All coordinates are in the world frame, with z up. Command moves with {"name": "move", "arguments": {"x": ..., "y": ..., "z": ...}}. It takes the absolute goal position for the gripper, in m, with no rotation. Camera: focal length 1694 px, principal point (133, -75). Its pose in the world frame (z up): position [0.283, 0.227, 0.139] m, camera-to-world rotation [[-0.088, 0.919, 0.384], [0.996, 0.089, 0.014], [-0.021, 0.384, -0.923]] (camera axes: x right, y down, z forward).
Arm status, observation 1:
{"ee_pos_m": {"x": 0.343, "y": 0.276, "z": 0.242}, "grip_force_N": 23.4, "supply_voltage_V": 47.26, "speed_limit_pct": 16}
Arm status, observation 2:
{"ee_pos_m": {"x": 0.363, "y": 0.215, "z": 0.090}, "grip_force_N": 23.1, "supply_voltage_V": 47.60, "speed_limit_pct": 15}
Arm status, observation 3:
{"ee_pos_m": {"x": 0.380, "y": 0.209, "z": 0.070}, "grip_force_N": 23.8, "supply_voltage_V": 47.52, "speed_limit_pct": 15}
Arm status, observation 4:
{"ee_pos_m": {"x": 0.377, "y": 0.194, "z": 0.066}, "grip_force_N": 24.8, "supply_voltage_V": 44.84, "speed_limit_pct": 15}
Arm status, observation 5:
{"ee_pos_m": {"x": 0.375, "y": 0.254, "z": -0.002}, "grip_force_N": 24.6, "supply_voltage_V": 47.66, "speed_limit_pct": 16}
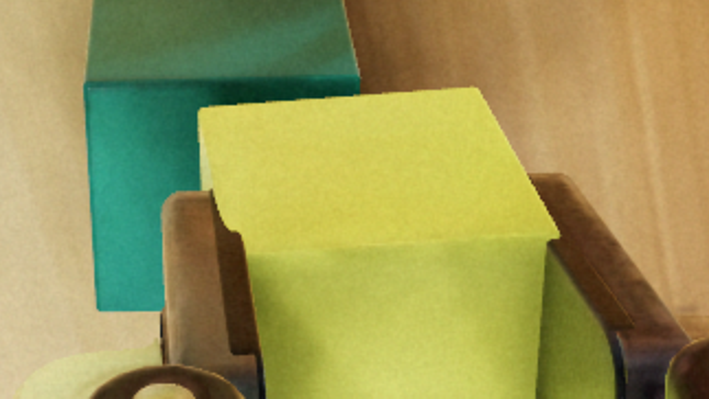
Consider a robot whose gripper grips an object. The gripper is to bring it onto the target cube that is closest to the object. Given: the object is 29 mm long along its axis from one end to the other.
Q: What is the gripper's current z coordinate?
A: -0.002
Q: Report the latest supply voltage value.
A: 47.66 V
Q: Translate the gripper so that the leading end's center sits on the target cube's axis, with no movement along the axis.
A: {"name": "move", "arguments": {"x": 0.377, "y": 0.242, "z": -0.002}}
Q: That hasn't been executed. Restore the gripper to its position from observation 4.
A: {"name": "move", "arguments": {"x": 0.377, "y": 0.194, "z": 0.066}}
